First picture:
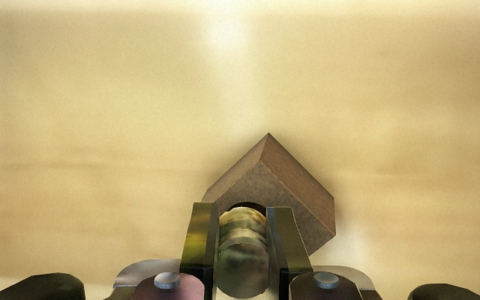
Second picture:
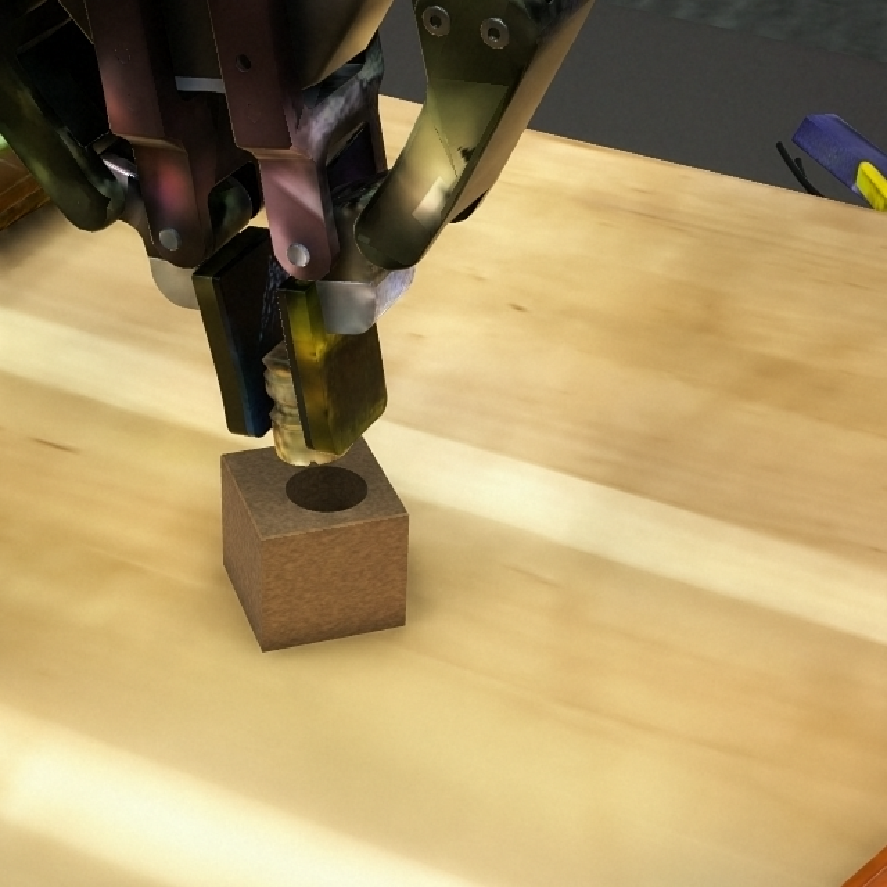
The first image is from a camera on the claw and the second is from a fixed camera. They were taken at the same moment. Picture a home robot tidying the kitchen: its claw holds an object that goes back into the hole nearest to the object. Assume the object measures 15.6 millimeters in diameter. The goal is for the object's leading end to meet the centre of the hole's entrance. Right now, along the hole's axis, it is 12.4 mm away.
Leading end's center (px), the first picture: (242, 231)
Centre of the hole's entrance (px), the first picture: (248, 227)
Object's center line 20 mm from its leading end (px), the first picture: (243, 267)
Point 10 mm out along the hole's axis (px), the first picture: (243, 243)
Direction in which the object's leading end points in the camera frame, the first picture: [-0.01, -0.28, 0.96]
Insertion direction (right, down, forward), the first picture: [0.15, -0.31, 0.94]
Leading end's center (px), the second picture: (315, 449)
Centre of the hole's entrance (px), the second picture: (326, 488)
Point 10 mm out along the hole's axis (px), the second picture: (327, 447)
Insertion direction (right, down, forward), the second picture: [-0.04, 0.84, 0.54]
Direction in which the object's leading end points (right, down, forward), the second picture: [0.12, 0.86, 0.50]
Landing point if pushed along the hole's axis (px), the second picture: (315, 501)
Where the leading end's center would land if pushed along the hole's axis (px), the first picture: (248, 212)
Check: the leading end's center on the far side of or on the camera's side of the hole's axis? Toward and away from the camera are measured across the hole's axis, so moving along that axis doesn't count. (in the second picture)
Camera's side
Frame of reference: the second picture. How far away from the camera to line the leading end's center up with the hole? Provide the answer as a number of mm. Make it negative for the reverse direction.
5
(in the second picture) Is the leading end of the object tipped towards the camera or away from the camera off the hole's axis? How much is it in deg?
Towards, 2.9°
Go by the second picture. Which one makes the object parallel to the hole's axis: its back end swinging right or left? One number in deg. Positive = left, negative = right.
-9.0
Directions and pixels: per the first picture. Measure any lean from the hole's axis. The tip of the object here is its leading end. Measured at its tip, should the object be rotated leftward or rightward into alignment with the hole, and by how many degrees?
Rightward, 8.4°
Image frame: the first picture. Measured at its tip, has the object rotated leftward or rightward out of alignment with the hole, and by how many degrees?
Leftward, 8.4°
